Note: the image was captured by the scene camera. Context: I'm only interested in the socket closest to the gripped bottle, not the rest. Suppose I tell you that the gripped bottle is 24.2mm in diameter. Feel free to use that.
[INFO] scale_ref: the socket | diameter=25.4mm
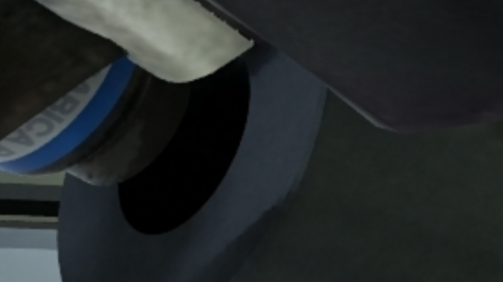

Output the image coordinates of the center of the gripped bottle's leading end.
(130, 115)
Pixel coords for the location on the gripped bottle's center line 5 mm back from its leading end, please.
(99, 96)
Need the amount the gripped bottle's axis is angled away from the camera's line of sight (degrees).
54.9°
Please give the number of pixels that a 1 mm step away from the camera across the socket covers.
4.2
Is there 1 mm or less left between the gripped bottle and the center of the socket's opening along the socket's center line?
No
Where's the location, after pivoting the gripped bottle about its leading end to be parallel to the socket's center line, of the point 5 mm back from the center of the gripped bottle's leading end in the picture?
(93, 101)
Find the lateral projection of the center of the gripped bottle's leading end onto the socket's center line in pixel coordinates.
(123, 113)
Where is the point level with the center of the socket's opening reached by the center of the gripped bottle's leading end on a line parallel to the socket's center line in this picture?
(189, 137)
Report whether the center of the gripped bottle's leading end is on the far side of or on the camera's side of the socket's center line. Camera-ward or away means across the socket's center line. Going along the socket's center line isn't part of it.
Camera's side
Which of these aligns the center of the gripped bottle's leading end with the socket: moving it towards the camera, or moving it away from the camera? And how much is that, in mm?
Away, 1.9 mm
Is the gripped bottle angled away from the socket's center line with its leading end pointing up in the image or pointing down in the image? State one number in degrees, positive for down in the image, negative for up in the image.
7.9
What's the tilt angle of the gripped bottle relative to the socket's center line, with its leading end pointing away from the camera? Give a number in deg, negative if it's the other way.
6.9
